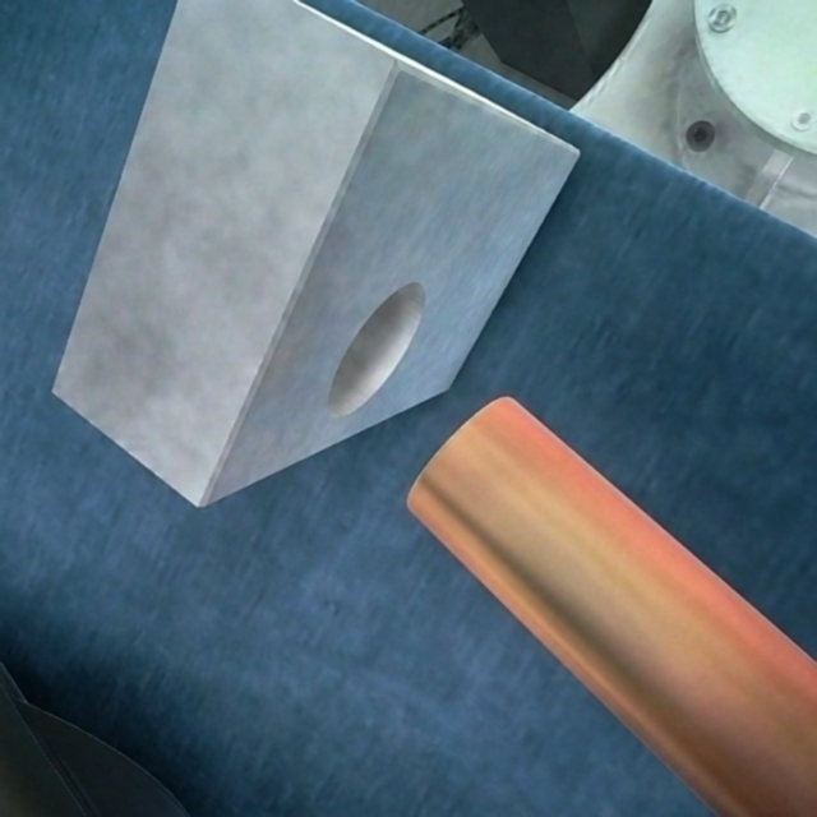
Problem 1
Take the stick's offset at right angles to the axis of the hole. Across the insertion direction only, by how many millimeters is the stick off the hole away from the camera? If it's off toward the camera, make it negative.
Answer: +3.9 mm
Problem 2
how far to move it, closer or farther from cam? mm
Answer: closer, 3.9 mm
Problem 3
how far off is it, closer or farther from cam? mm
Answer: farther, 3.9 mm
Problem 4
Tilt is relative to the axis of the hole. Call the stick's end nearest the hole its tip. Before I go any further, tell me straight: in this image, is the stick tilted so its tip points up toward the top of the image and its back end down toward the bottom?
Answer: Yes
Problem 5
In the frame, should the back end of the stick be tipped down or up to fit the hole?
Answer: up
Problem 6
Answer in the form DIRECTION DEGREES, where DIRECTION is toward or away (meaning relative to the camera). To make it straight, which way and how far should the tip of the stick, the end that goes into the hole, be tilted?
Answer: toward 2
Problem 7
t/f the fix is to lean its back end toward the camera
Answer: false
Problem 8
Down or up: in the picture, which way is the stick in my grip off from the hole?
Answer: down
